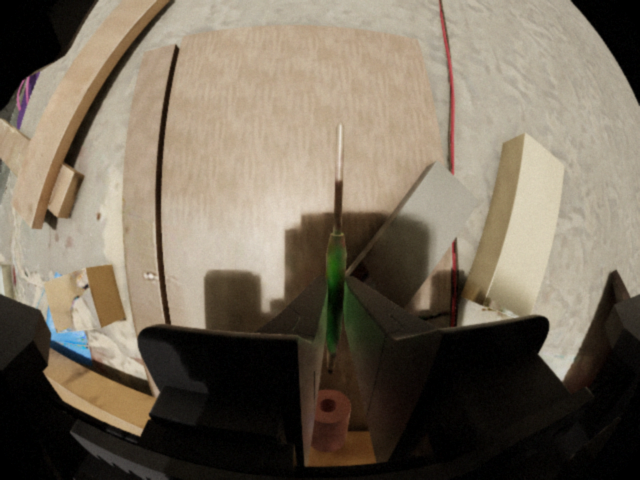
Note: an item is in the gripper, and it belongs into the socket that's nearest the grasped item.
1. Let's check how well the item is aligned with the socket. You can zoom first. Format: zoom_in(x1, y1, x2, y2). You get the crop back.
zoom_in(260, 310, 380, 430)
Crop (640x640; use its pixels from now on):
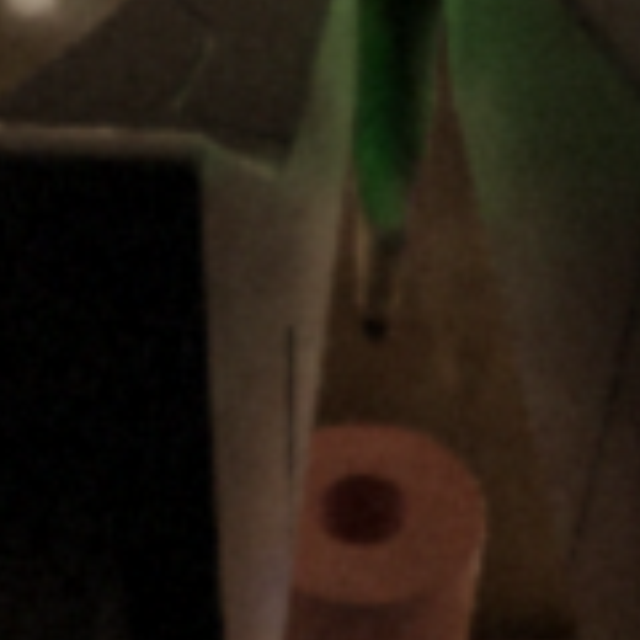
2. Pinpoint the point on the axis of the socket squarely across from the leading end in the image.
x=372, y=315
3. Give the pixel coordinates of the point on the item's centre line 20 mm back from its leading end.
x=385, y=169
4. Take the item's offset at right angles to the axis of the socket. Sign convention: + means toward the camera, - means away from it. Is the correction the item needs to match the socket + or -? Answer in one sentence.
The correction is -.
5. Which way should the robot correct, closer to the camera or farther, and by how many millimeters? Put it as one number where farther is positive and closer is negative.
+2.4 mm
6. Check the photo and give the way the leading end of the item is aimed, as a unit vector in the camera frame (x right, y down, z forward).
[-0.02, 0.96, 0.27]
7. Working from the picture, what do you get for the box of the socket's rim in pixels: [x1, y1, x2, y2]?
[316, 474, 410, 546]
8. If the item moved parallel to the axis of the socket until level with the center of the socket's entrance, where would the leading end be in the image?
x=366, y=526
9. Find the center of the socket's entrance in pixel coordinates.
x=363, y=509
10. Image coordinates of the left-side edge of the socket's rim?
x=315, y=507
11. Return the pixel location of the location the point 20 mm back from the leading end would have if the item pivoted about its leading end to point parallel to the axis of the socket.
x=383, y=173
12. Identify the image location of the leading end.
x=376, y=332
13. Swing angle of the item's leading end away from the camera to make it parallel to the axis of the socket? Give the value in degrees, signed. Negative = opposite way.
1
